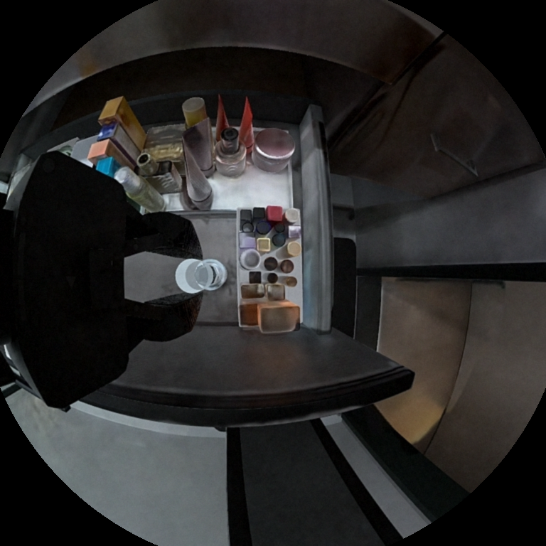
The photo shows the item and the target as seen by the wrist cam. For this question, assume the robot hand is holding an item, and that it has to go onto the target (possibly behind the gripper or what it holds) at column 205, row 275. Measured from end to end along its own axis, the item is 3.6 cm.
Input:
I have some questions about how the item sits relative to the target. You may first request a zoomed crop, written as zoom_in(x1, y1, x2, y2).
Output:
zoom_in(150, 220, 250, 320)
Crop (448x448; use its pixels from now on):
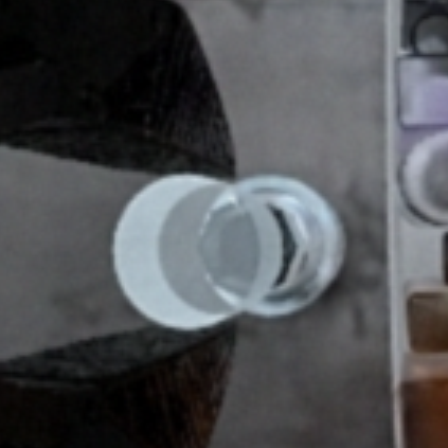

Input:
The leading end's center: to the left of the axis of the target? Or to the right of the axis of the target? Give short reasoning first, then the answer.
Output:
Leading end at (219, 249), target at (246, 247)
Gap along the axis ≈ 11.8 mm
Pushed straight on, it lands at (228, 248)
Its miss has a component of 18.2 px to the left
Scale that way ≈ 3.87 px/mm
Offset = 18.2 / 3.87 = 4.7 mm
Answer: left

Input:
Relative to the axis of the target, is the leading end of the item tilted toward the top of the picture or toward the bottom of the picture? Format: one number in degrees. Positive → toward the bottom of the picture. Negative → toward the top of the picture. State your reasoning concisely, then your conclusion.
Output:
Leading end at (219, 249)
30 mm back along its center line: (191, 251)
If it were straight, that would be at (192, 251)
The difference has a component of 0.5 px toward the top of the picture
At about 4.88 px/mm, that's 0.5 / 4.88 = 0.1 mm
Its back end leans asin(0.1 / 30) = 0° that way
Answer: 0

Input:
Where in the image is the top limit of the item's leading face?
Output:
(220, 183)

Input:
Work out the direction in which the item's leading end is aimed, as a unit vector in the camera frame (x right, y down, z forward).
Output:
[-0.16, 0.00, 0.99]
